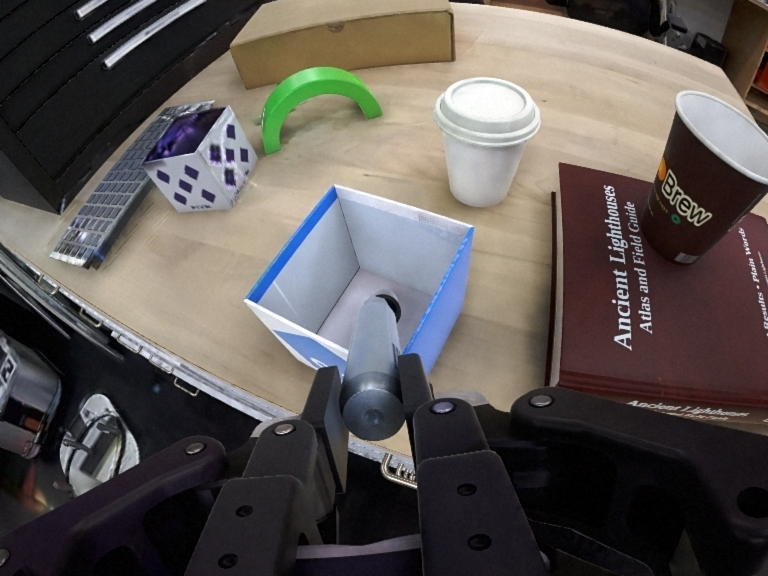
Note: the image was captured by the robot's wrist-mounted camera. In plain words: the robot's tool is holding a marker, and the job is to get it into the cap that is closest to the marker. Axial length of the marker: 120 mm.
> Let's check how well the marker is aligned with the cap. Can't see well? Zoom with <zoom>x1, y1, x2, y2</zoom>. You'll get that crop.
<zoom>340, 280, 440, 380</zoom>
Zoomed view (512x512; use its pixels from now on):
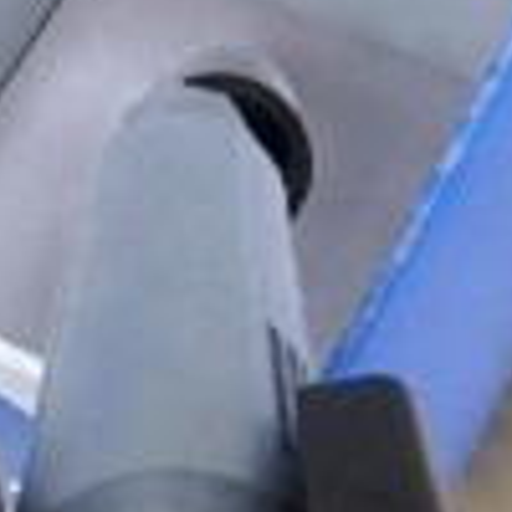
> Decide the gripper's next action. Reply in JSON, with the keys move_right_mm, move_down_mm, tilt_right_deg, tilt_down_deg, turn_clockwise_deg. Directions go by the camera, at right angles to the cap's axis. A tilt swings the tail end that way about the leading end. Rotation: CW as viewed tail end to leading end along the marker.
{"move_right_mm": 3.9, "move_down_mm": 3.2, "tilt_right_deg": -1, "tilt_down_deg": -5, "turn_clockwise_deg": 0}
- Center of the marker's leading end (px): (184, 152)
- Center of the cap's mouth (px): (218, 167)
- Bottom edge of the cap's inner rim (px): (218, 241)
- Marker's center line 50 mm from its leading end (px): (179, 299)
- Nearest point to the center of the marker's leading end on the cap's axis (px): (218, 180)
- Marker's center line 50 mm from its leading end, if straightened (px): (170, 255)
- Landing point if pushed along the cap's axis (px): (185, 140)
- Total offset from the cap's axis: 5.0 mm
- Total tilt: 5 degrees
